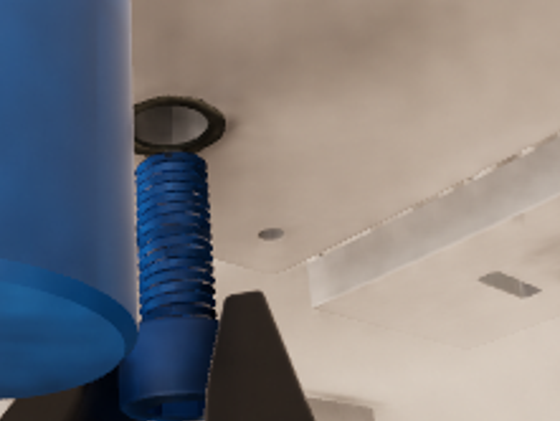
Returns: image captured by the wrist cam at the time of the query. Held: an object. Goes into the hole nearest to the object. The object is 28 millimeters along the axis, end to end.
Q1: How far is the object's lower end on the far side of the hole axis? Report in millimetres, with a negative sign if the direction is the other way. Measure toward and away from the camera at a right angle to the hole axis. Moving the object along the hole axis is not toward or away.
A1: 5
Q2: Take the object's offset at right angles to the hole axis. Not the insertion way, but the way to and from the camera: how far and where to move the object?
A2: 5 mm closer to the camera
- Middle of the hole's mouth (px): [168, 128]
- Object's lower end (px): [171, 167]
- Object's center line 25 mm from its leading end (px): [180, 381]
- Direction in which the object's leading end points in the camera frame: [-0.04, -0.92, 0.39]
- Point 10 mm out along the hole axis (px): [172, 208]
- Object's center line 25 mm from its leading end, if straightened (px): [181, 380]
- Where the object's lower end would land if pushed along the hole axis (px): [170, 150]
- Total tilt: 1 deg
